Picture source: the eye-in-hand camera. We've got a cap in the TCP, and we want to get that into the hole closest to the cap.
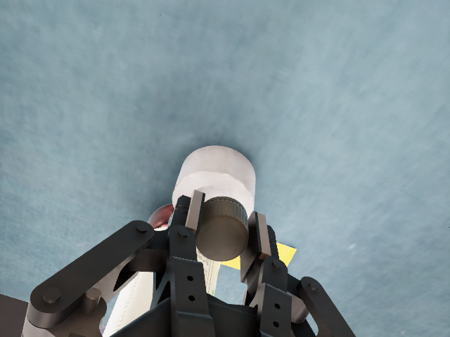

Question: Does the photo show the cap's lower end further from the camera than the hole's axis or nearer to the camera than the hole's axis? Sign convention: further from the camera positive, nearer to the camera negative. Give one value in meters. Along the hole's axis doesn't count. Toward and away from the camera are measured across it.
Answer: -0.0178
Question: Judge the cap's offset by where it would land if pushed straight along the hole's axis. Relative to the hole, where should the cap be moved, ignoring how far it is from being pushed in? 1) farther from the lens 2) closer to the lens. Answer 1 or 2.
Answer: 1
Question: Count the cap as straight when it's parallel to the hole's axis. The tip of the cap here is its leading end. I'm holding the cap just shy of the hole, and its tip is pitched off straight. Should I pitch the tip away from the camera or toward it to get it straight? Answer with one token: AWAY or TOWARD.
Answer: TOWARD
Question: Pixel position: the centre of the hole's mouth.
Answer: (212, 204)
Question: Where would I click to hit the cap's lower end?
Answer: (221, 219)
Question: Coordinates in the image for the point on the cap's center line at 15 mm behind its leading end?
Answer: (221, 235)
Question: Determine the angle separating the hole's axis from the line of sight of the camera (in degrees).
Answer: 42°
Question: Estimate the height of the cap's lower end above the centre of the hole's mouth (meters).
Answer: 0.0311 m
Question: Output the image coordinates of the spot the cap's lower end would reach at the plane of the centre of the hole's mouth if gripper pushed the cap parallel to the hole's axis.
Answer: (227, 186)
